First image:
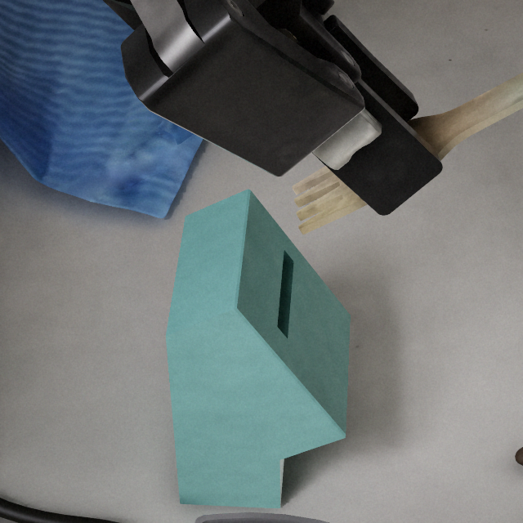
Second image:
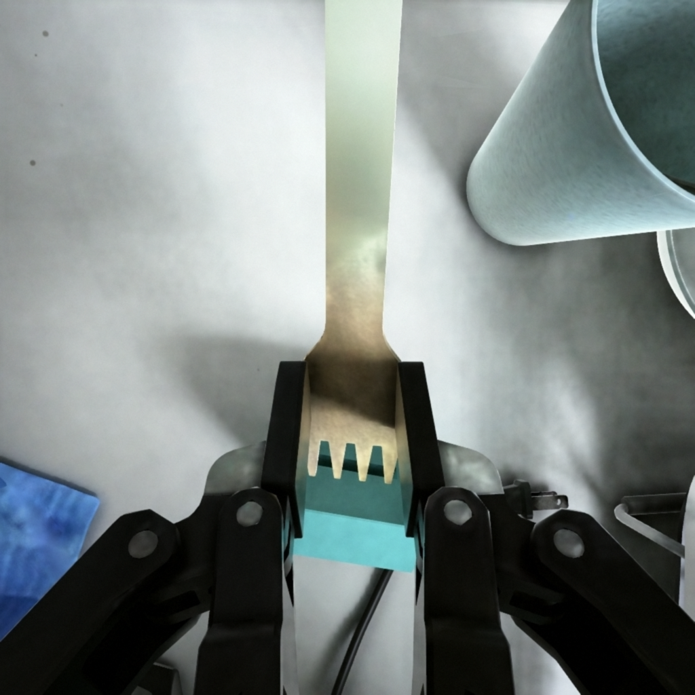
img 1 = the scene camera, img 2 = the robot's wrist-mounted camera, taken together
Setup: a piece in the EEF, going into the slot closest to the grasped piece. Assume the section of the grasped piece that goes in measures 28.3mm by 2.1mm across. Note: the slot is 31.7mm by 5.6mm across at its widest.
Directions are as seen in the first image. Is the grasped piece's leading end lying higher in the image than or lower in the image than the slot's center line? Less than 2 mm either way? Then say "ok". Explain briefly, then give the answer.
Leading end at x=297, y=210, slot at x=285, y=293
Gap along the axis ≈ 16.6 mm
Pushed straight in, it lands at x=246, y=231
Its miss has a component of 72.1 px up in the image
Scale that way ≈ 3.51 px/mm
Offset = 72.1 / 3.51 = 20.5 mm
Answer: Higher
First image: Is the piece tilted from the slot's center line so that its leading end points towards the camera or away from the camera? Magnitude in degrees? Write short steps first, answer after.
If it were straight, the piece would be seen about 68° from end-on
It's seen about 80° from end-on
Its tail end leans 80 - 68 = 12° away from the camera, so its leading end points towards the camera
Answer: 12° towards
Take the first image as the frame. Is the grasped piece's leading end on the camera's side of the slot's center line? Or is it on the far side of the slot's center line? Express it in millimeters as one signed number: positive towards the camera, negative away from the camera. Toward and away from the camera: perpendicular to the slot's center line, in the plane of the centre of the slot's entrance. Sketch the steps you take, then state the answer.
The first image: leading end at x=297, y=210, slot at x=285, y=293
The second image: leading end at x=350, y=477, slot at x=354, y=465
Let g be the gap along the axis, d the offset away from the first image's camera, and s the offset downward in the first image
s ≈ -20.6 mm
In the first image it looks 11.4 mm out along the axis: 0.92 g + 0.4 d + 0.01 s = 11.4
In the second image it looks 0.0 mm across the axis (right is positive): -0.91 d + 0.4 s = 0.0
Solving: g = 16.6 mm, d = -9.1 mm
Answer: 9.1
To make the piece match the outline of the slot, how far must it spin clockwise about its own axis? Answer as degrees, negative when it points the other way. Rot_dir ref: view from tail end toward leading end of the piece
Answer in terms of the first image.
-7
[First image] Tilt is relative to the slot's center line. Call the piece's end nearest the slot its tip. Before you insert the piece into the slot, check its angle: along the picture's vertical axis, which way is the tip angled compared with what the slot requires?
Down
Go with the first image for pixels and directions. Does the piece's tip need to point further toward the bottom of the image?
No
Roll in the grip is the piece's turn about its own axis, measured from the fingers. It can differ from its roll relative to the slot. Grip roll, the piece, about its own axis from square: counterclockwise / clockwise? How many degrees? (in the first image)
7° clockwise
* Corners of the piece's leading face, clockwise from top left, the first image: x=291, y=185, x=295, y=191, x=302, y=235, x=298, y=229
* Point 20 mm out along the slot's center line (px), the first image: x=346, y=269
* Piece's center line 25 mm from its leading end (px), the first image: x=376, y=167
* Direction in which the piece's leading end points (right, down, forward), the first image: [-0.86, 0.46, 0.22]
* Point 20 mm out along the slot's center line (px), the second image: x=368, y=424
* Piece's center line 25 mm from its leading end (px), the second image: x=351, y=410
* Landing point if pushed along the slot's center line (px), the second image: x=337, y=513
